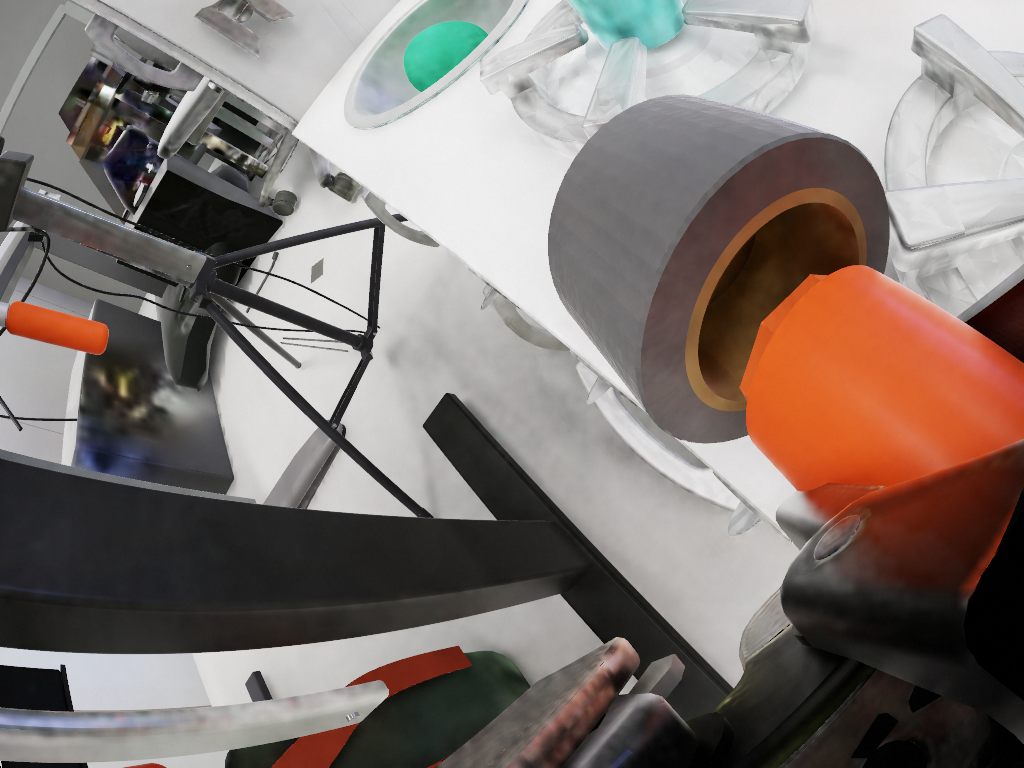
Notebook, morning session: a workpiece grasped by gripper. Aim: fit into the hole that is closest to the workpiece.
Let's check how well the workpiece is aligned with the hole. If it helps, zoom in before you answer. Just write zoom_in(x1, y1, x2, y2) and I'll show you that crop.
zoom_in(594, 130, 1024, 560)
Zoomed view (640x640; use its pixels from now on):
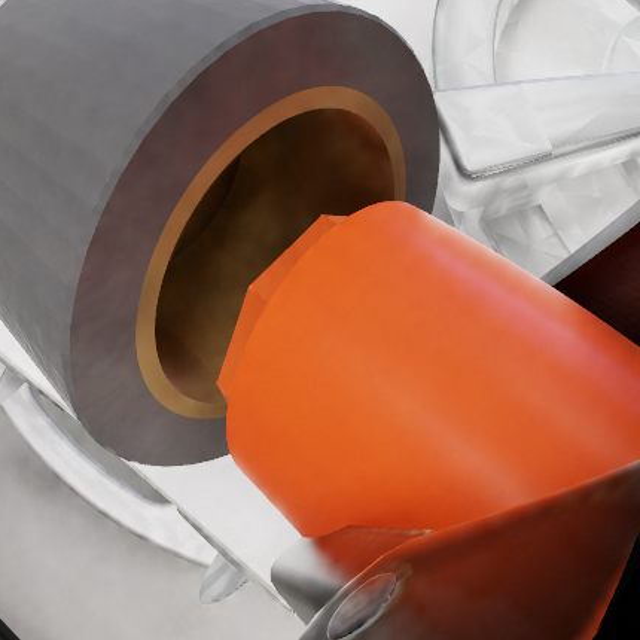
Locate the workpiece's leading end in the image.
x=315, y=329
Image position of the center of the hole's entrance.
x=289, y=268
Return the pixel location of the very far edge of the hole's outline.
x=347, y=319
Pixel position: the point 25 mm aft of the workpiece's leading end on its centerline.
x=475, y=462
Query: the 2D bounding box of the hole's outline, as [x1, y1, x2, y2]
[154, 107, 394, 403]
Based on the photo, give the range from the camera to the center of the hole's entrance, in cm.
8.3 cm
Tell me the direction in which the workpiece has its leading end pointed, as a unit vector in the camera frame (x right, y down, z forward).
[-0.27, -0.54, 0.80]
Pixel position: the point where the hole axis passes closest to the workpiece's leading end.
x=310, y=284
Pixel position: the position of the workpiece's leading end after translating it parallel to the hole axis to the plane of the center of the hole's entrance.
x=296, y=312
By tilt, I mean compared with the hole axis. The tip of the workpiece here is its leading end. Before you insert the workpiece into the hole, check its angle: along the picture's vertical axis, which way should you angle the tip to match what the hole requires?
Up
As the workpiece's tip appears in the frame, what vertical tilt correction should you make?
Tip tilted up
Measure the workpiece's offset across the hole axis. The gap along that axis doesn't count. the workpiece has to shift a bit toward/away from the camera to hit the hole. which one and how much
toward, 6.9 mm
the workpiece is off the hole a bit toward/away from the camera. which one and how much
away, 6.9 mm
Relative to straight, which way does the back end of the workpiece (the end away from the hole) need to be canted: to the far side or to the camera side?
Far side
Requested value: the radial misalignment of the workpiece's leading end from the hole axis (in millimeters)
7.7 mm
